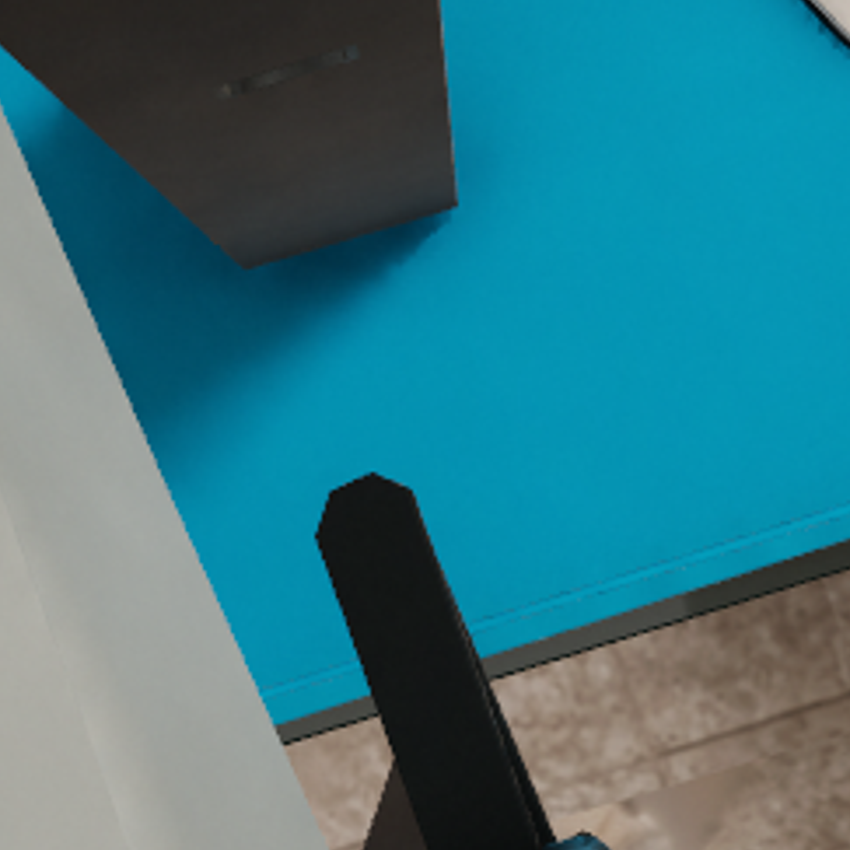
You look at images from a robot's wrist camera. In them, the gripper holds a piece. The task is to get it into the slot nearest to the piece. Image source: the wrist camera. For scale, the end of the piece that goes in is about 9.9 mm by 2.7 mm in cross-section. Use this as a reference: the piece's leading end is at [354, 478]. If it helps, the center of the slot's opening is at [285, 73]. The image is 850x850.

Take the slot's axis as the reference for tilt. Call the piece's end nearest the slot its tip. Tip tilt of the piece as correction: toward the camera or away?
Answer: As correction, the tip should be tilted 6° toward the camera.
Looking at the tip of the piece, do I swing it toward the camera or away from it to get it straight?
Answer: Toward
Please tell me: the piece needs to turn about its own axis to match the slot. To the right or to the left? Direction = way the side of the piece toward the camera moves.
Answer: right
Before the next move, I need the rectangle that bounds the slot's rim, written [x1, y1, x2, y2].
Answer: [220, 47, 348, 97]
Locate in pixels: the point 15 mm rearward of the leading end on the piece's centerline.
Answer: [418, 646]
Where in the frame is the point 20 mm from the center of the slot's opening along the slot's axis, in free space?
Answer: [347, 300]
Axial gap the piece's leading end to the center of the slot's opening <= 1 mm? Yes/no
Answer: no
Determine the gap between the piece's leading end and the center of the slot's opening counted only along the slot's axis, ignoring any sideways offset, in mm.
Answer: 35
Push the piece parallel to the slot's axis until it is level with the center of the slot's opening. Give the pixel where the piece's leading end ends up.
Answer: [246, 84]
